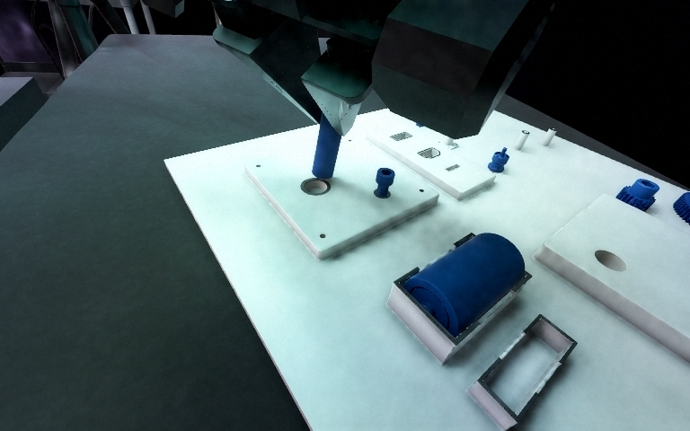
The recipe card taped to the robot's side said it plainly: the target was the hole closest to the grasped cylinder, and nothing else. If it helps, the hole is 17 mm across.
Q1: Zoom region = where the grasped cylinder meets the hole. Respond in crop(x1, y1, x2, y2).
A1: crop(250, 110, 350, 210)
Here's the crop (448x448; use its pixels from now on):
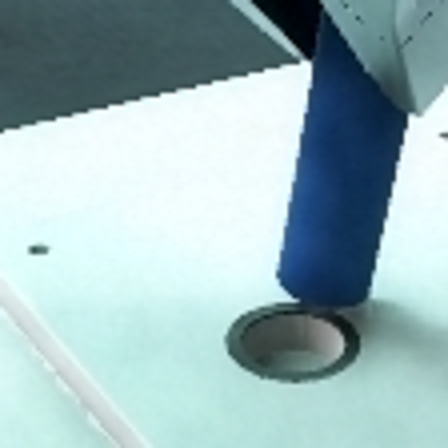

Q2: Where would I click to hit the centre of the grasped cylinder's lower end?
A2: (322, 284)

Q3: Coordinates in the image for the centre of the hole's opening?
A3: (293, 341)

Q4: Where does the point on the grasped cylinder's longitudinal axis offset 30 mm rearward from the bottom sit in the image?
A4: (356, 119)

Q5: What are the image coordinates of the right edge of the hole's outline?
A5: (345, 343)

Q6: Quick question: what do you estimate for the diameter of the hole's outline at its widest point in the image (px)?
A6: 105 px

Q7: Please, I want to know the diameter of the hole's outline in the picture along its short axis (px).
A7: 61 px

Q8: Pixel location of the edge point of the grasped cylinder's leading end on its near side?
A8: (322, 310)

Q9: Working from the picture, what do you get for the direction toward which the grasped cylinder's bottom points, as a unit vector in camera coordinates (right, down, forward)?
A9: [-0.22, 0.76, 0.61]

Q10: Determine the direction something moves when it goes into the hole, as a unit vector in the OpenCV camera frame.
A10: [-0.08, 0.75, 0.66]

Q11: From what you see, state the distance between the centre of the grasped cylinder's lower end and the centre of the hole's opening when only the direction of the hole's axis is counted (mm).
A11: 4.7 mm

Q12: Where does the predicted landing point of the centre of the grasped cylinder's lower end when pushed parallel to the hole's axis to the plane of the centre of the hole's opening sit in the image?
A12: (321, 307)

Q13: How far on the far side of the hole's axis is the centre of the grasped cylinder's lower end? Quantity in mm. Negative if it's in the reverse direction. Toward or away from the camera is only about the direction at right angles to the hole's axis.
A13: 9.9

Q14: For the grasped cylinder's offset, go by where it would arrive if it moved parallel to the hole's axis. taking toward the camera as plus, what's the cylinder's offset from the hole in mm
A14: -9.9 mm

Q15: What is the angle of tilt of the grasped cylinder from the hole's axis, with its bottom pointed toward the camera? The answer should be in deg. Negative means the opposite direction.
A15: 2.3

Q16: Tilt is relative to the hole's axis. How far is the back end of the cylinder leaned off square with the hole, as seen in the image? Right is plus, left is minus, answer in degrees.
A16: 7.9°

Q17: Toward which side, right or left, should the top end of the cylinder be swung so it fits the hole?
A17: left
